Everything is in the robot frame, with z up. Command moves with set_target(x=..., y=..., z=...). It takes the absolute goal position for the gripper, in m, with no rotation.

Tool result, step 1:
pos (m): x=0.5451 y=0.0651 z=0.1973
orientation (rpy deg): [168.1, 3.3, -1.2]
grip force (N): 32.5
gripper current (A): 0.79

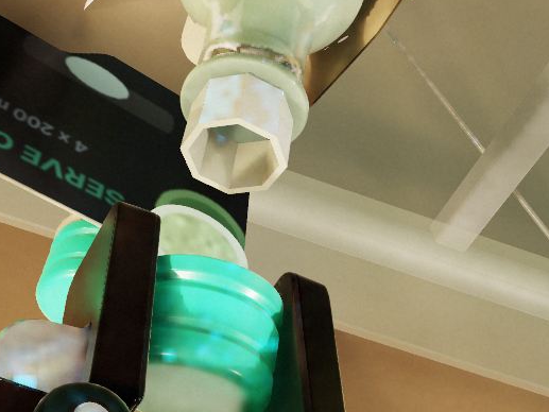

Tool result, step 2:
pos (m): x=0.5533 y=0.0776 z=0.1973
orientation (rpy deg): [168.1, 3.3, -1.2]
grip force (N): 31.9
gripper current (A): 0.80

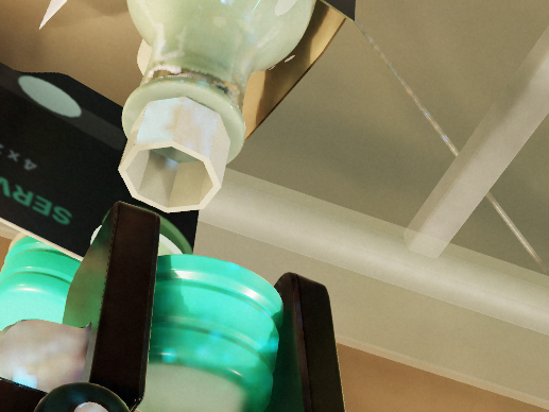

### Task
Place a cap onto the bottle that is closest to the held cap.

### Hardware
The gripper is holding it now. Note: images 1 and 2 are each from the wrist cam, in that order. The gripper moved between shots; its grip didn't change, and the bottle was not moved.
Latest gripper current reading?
0.80 A

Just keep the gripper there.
set_target(x=0.5533, y=0.0776, z=0.1973)

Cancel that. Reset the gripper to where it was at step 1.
set_target(x=0.5451, y=0.0651, z=0.1973)
